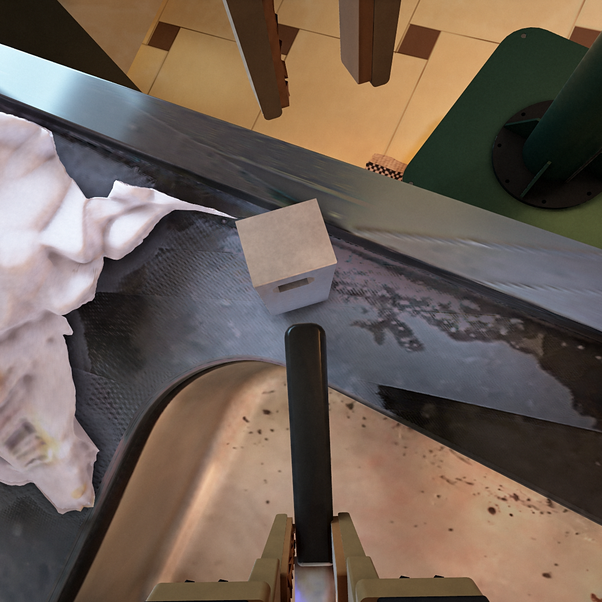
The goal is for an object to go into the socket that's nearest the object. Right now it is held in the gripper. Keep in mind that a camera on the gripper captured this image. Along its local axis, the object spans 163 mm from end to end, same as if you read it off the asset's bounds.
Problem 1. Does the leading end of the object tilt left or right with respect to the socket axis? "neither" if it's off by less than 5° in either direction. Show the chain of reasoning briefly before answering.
Leading end at [304, 323]
50 mm back along its center line: [309, 446]
If it were straight, that would be at [339, 440]
The difference has a component of 30.0 px left
At about 2.49 px/mm, that's 30.0 / 2.49 = 12.0 mm
Its back end leans asin(12.0 / 50) = 14° that way, so its leading end points right
So: Right
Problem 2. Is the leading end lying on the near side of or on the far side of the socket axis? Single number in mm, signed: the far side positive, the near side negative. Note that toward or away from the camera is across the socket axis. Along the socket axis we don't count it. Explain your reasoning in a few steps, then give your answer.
Leading end at [304, 323], socket at [293, 285]
Gap along the axis ≈ 17.7 mm
Pushed straight in, it lands at [292, 285]
Its miss has a component of 0.2 px to the far side
Scale that way ≈ 0.54 px/mm
Offset = 0.2 / 0.54 = 0.4 mm
So: 0.4
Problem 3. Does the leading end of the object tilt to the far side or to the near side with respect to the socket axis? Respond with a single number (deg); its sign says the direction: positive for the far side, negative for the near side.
4
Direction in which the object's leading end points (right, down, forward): [-0.04, -0.97, 0.26]
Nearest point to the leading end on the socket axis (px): [305, 323]
